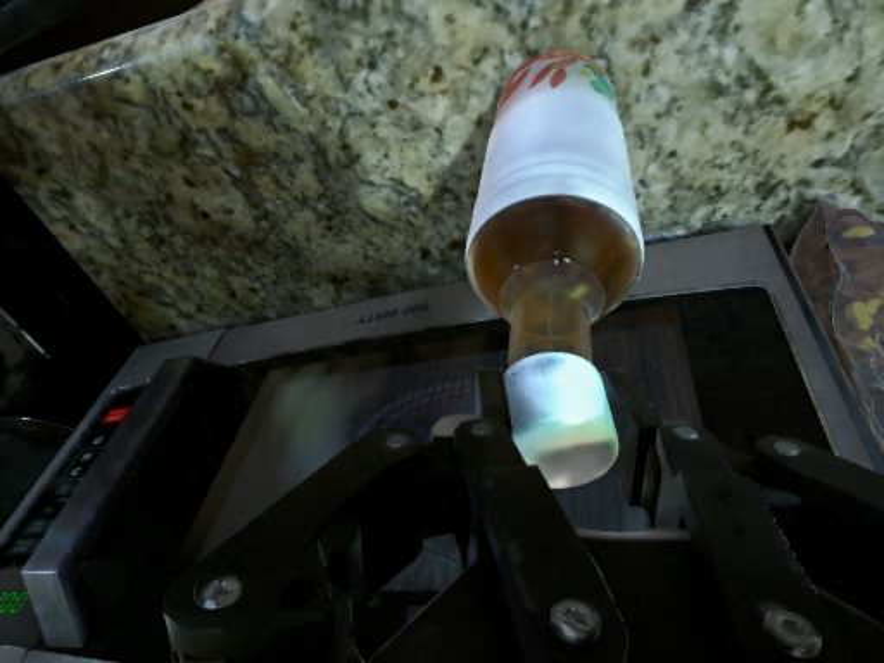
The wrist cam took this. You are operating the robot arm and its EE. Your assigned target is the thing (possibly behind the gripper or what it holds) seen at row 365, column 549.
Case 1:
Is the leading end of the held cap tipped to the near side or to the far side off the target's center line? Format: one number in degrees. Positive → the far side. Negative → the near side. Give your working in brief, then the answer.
Leading end at [549, 389]
20 mm back along its center line: [557, 445]
If it were straight, that would be at [548, 446]
The difference has a component of 1.1 px to the near side
At about 2.24 px/mm, that's 1.1 / 2.24 = 0.5 mm
Its rear end leans asin(0.5 / 20) = 1° that way, so its leading end points to the far side
=> 1
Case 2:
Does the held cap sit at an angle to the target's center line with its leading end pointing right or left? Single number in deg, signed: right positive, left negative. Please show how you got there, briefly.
Leading end at [549, 389]
20 mm back along its center line: [557, 445]
If it were straight, that would be at [548, 446]
The difference has a component of 9.2 px right
At about 3.84 px/mm, that's 9.2 / 3.84 = 2.4 mm
Its rear end leans asin(2.4 / 20) = 7° that way, so its leading end points left
=> -7
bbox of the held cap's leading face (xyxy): [497, 351, 601, 423]
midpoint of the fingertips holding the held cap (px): [547, 398]
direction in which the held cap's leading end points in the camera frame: [0.03, -0.66, 0.75]
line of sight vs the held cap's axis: 48°
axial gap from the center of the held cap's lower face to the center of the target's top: 9.6 mm
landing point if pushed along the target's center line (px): [549, 365]
